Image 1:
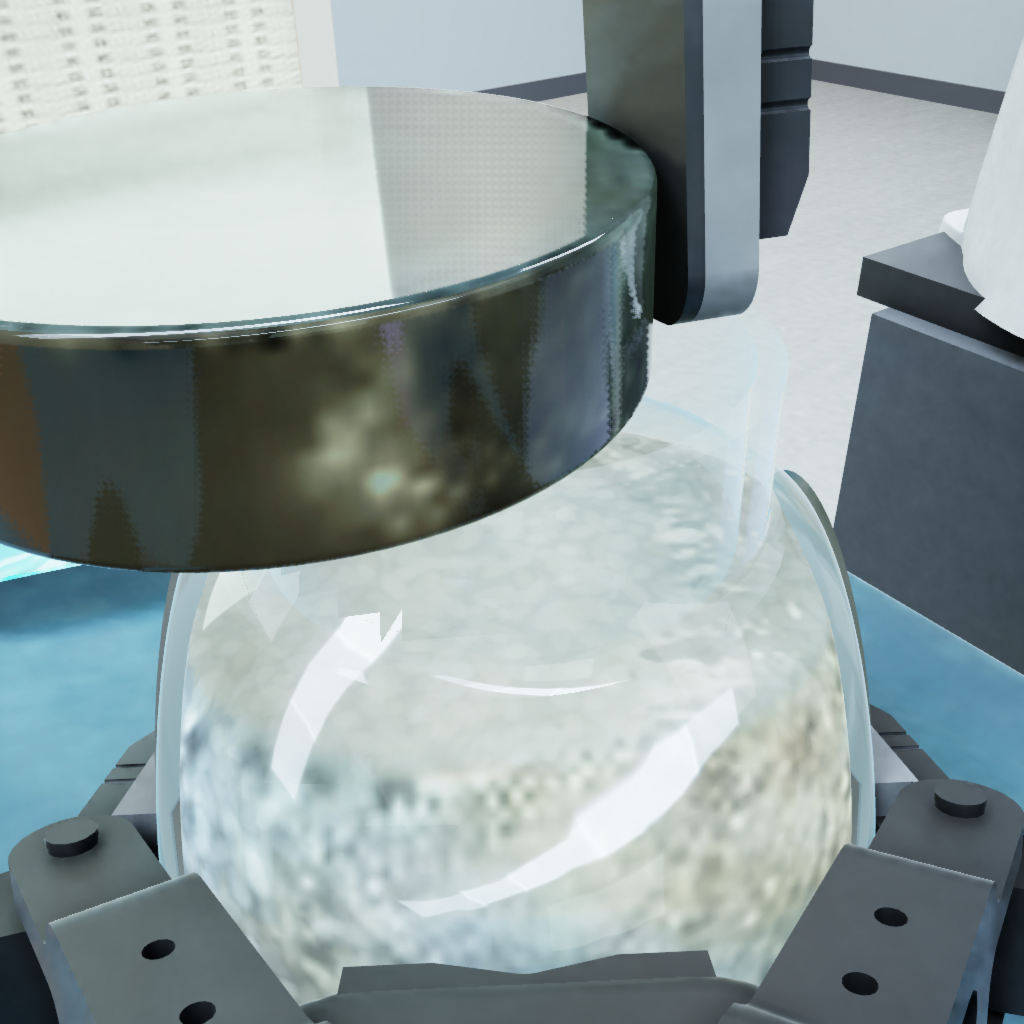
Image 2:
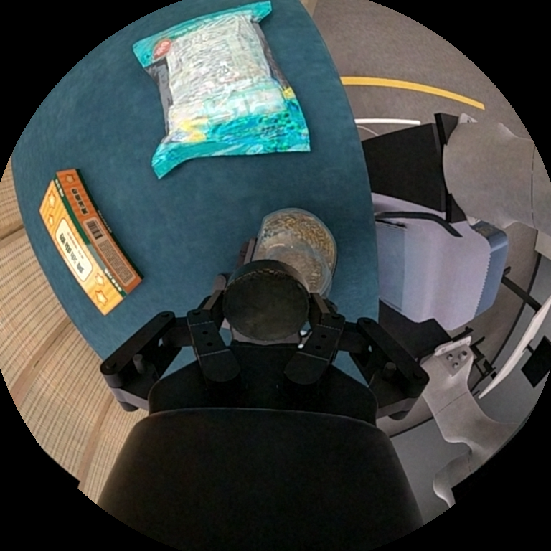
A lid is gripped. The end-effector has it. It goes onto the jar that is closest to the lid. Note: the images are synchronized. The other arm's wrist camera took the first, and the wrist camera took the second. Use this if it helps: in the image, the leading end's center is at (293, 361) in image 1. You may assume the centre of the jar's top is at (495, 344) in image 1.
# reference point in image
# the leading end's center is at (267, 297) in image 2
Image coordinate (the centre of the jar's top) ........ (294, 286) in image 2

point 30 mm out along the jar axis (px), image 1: (486, 34)
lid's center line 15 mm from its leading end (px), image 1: (267, 198)
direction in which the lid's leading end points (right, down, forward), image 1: [0.03, 0.83, 0.56]
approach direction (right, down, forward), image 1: [0.02, 0.84, 0.55]
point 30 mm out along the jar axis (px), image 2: (299, 309)
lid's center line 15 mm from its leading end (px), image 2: (266, 308)
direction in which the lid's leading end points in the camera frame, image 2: [-0.01, -0.47, 0.88]
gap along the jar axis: 4.8 mm
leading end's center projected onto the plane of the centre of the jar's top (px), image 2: (267, 293)
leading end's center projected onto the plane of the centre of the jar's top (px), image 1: (299, 408)
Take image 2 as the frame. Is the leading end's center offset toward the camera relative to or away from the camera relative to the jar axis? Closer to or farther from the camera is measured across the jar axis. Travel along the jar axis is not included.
away
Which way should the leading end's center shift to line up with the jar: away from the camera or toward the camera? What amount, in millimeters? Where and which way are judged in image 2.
toward, 5.0 mm
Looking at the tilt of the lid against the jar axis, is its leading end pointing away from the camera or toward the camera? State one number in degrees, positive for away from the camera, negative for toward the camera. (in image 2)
0
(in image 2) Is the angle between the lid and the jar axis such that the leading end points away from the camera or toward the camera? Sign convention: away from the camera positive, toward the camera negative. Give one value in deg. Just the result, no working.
0
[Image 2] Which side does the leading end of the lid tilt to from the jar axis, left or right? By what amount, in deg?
right, 1°
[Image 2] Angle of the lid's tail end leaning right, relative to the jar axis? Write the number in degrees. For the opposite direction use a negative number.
-1
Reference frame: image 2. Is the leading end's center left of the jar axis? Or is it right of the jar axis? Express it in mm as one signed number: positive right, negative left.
-22.3
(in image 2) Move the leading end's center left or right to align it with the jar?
right
